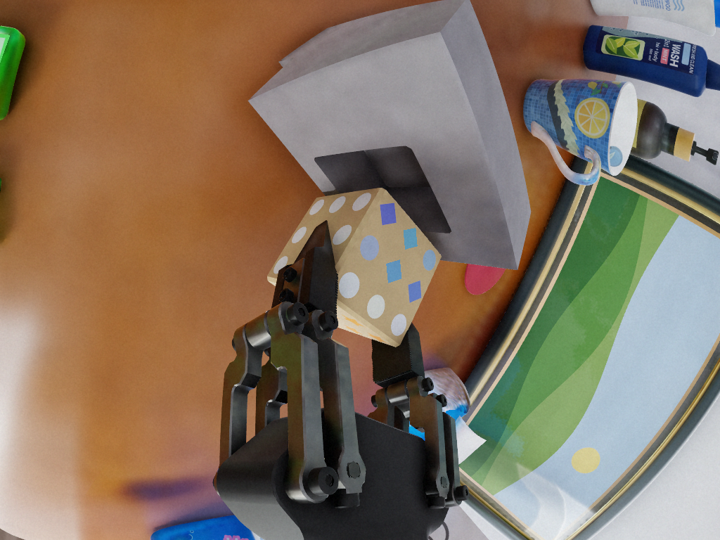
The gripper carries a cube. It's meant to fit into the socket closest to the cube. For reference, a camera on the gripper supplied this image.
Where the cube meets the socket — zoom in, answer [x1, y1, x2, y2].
[240, 90, 490, 340]
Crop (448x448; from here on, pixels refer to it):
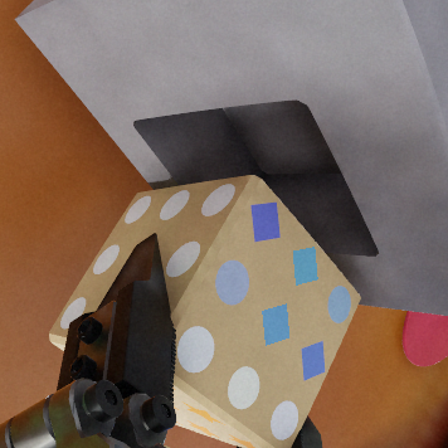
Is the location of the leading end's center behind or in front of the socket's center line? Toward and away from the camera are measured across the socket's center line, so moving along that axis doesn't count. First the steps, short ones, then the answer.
Leading end at (248, 239), socket at (256, 187)
Gap along the axis ≈ 3.2 mm
Pushed straight in, it lands at (253, 231)
Its miss has a component of 40.8 px away from the viewer
Scale that way ≈ 1.91 px/mm
Offset = 40.8 / 1.91 = 21.4 mm
Answer: behind
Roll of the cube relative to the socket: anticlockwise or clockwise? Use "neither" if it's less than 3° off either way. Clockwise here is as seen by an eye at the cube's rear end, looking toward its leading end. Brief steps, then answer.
Across its leading end, its midline runs from (190, 180) to (297, 291)
Matched to the socket, that would run from (202, 179) to (286, 290)
So it's rolled about 10° anticlockwise
Answer: anticlockwise
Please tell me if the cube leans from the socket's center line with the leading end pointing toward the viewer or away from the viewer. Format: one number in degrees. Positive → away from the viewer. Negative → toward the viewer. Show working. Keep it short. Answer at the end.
If it were straight, the cube would be seen about 61° from end-on
It's seen about 64° from end-on
Its rear end leans 64 - 61 = 3° away from the viewer, so its leading end points toward the viewer
Answer: -3
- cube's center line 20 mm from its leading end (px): (217, 296)
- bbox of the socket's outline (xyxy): [129, 98, 381, 257]
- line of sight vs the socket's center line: 56°
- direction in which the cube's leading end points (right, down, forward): [0.45, -0.84, 0.30]
